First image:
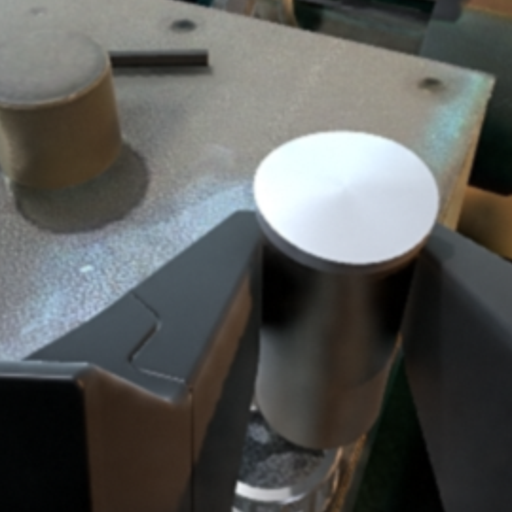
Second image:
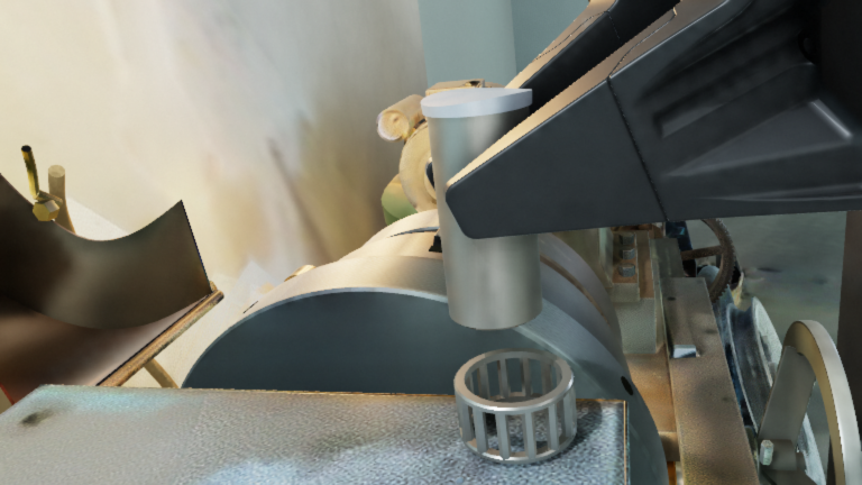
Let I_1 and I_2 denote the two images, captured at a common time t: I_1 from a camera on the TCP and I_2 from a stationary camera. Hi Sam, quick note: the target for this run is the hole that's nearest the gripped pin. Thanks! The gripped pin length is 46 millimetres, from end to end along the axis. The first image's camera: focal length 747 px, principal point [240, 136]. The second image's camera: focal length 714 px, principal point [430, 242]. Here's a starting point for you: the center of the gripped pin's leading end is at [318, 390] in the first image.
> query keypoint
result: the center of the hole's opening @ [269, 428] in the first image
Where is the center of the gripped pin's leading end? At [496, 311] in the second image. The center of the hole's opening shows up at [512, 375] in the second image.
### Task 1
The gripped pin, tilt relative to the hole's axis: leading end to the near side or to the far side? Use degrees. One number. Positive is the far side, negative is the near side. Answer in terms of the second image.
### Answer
-1.4
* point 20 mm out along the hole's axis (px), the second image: [504, 287]
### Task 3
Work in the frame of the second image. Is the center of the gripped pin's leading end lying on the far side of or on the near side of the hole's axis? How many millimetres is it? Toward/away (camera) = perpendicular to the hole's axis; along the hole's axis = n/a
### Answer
far side, 7.4 mm
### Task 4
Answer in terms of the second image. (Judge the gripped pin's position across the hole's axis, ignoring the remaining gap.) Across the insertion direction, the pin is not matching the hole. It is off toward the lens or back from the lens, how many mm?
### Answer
Back from the lens, 7.4 mm.
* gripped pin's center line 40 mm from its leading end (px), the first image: [340, 220]
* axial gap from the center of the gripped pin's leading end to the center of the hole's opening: 11.5 mm
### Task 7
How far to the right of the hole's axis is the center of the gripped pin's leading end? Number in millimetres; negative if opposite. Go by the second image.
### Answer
-2.2
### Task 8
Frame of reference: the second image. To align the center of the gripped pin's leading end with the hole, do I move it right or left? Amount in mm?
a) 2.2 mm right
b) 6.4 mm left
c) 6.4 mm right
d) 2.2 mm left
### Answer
a
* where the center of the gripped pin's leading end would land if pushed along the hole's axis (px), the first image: [314, 426]
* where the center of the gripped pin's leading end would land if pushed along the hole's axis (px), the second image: [500, 359]
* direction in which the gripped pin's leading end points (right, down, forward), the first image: [0.00, 0.75, 0.66]
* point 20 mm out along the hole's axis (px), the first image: [269, 362]
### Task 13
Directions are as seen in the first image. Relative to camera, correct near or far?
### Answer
Near
